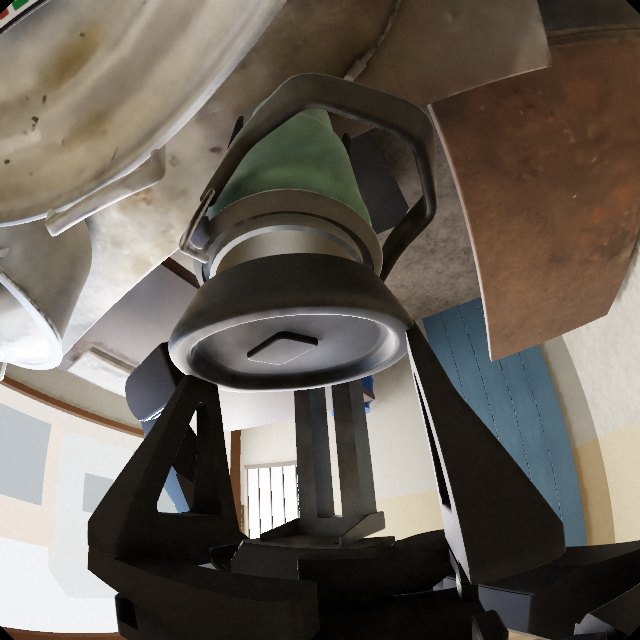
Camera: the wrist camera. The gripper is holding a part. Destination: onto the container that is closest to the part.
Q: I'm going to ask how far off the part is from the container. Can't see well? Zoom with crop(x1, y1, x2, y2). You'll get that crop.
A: crop(110, 110, 470, 470)
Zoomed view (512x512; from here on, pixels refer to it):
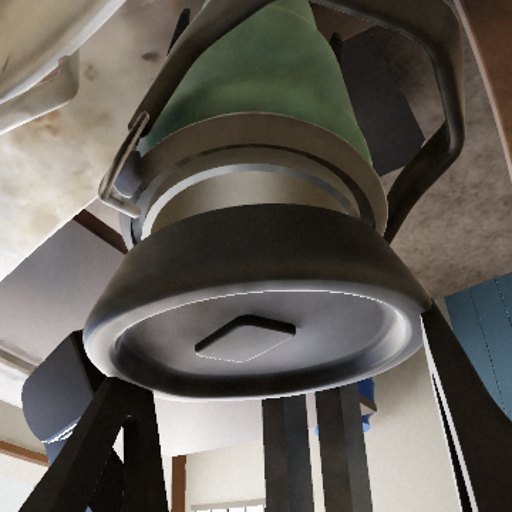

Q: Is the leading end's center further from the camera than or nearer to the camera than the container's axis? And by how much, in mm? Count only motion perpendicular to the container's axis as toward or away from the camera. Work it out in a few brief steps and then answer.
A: Leading end at (251, 292), container at (252, 252)
Gap along the axis ≈ 20.0 mm
Pushed straight on, it lands at (251, 237)
Its miss has a component of 15.1 px nearer to the camera
Scale that way ≈ 2.16 px/mm
Offset = 15.1 / 2.16 = 7.0 mm
So: Nearer, 7.0 mm

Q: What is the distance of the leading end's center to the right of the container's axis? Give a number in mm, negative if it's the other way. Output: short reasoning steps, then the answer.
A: Leading end at (251, 292), container at (252, 252)
Gap along the axis ≈ 20.0 mm
Pushed straight on, it lands at (251, 237)
Its miss has a component of 1.1 px to the left
Scale that way ≈ 3.31 px/mm
Offset = 1.1 / 3.31 = 0.3 mm
So: -0.3

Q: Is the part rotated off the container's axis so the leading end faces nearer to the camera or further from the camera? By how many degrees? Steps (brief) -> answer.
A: If it were straight, the part would be seen about 55° from end-on
It's seen about 63° from end-on
Its back end leans 63 - 55 = 8° further from the camera, so its leading end points nearer to the camera
So: Nearer, 8°

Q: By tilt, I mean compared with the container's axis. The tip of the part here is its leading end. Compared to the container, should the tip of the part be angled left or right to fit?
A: Right.
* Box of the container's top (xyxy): [141, 165, 363, 311]
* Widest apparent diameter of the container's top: 223 px
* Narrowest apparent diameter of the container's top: 146 px
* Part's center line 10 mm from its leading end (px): (254, 327)
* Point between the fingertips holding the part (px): (263, 343)
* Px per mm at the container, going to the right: 3.2
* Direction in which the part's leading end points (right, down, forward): [-0.11, -0.89, 0.43]
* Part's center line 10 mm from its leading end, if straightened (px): (252, 325)
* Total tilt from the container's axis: 8°
